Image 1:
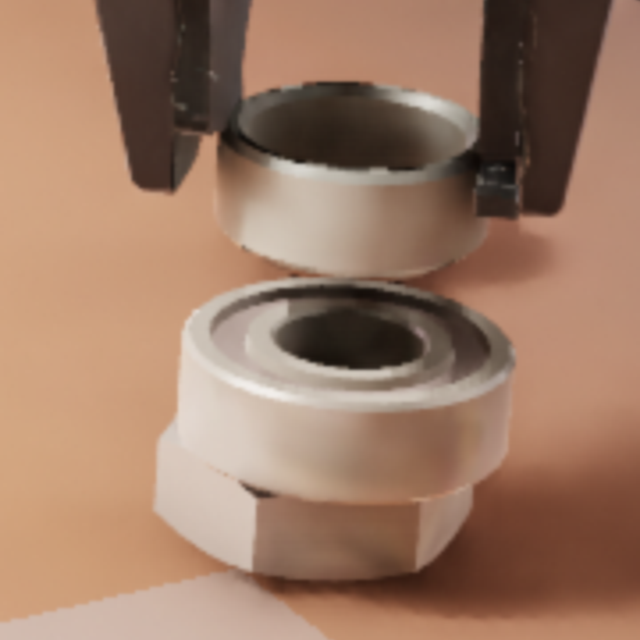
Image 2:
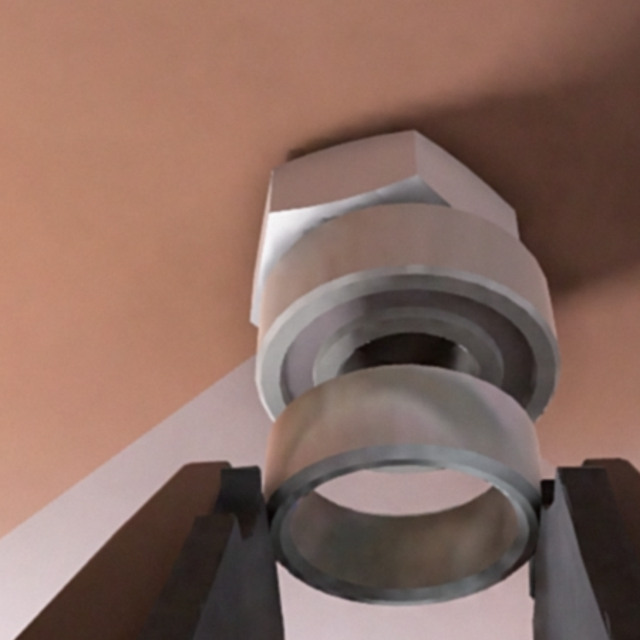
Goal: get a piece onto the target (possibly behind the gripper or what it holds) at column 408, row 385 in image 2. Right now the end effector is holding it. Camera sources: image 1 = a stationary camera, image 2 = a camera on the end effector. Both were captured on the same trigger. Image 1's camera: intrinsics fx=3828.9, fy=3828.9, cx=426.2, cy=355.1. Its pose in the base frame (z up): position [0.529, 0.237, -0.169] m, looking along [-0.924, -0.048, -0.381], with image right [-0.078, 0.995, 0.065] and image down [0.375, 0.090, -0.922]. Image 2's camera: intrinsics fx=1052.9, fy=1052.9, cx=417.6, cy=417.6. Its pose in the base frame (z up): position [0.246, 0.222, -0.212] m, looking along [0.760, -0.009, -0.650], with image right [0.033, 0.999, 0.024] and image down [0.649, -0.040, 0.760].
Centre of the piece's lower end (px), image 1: [351, 228]
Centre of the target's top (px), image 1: [349, 335]
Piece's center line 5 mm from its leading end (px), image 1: [355, 155]
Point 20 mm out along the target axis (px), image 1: [368, 39]
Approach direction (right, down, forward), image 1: [-0.06, 0.92, 0.38]
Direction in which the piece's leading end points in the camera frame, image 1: [-0.07, 0.91, 0.40]
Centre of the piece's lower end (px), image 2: [402, 449]
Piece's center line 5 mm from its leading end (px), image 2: [404, 512]
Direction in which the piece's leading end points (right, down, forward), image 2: [-0.03, -0.77, 0.63]
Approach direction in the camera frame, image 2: [-0.02, -0.76, 0.65]
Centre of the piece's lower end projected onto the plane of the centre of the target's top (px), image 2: [401, 372]
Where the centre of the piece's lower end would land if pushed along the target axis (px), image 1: [345, 326]
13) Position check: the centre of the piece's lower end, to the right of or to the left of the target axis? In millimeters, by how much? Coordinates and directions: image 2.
0 mm
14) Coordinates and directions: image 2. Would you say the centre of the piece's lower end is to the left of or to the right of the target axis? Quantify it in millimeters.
0 mm
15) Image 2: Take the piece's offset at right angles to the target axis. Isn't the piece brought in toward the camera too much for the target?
Yes
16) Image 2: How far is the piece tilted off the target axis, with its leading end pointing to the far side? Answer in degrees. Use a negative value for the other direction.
-1
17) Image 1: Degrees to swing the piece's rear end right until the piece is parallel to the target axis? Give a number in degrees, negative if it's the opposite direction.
0
